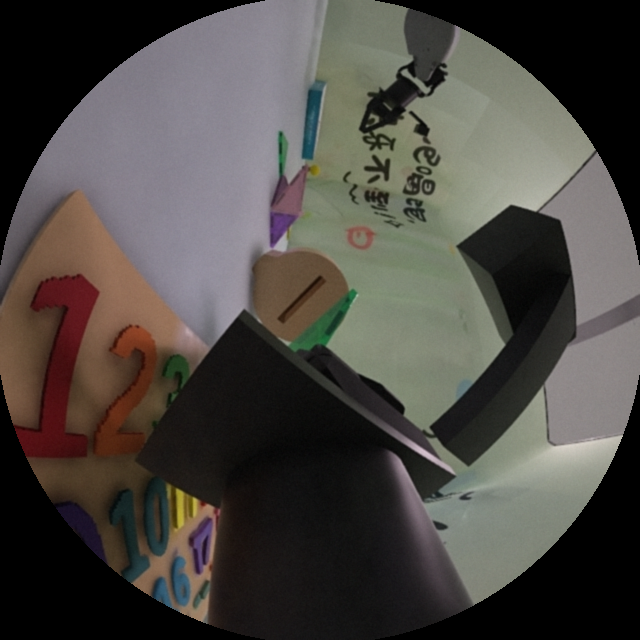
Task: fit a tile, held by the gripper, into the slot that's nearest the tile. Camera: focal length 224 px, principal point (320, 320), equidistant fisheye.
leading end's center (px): (320, 320)
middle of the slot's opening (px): (300, 300)
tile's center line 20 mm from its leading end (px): (320, 333)
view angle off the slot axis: 19°
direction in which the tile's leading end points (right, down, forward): [0.01, -0.43, 0.90]
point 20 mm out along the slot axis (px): (299, 306)
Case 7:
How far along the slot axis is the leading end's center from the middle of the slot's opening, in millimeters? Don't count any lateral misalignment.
Hard to tell from this far: roughly 85 to 113 mm. A closer look would settle it.
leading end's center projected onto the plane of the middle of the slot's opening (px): (318, 288)
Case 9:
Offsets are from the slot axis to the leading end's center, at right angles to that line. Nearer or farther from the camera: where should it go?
farther
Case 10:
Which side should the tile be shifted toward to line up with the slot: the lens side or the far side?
the far side
